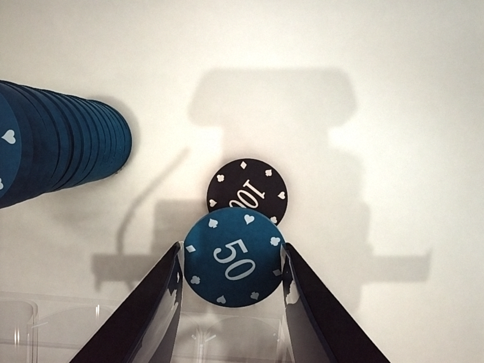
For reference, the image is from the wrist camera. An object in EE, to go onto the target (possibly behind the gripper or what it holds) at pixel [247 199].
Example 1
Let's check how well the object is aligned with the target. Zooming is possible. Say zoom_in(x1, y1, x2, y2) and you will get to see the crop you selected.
zoom_in(90, 73, 380, 363)
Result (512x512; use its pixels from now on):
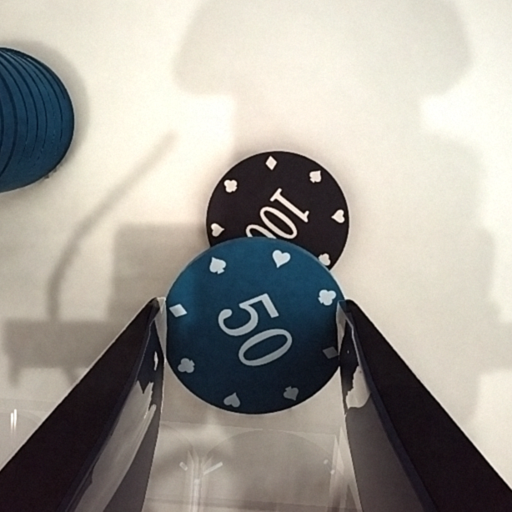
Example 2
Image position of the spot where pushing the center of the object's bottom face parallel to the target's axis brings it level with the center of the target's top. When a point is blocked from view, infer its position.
(258, 289)
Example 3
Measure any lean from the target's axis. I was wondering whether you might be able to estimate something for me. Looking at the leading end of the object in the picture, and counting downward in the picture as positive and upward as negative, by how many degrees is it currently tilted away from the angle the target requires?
-6°
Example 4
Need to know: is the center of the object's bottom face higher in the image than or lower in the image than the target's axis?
lower
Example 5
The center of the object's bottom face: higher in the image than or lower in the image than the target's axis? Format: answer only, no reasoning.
lower
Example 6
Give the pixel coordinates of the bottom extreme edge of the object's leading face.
(256, 403)
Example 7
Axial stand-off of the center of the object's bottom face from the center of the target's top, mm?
Can't tell exactly from nearly end-on: probably 15 to 26 mm. A side view would settle it.
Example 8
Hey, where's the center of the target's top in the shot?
(277, 223)
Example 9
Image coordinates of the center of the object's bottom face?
(255, 323)
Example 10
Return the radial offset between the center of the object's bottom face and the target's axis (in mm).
18.9
